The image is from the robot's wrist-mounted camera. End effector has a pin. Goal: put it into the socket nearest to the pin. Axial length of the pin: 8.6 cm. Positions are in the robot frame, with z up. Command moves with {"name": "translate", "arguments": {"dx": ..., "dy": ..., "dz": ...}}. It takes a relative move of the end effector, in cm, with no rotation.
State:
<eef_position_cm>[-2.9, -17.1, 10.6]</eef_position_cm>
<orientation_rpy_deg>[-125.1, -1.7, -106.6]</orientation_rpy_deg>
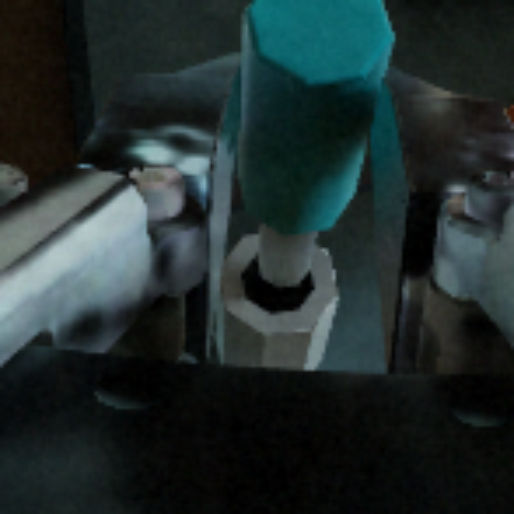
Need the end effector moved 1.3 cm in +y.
{"name": "translate", "arguments": {"dx": 0.0, "dy": 1.3, "dz": 0.0}}
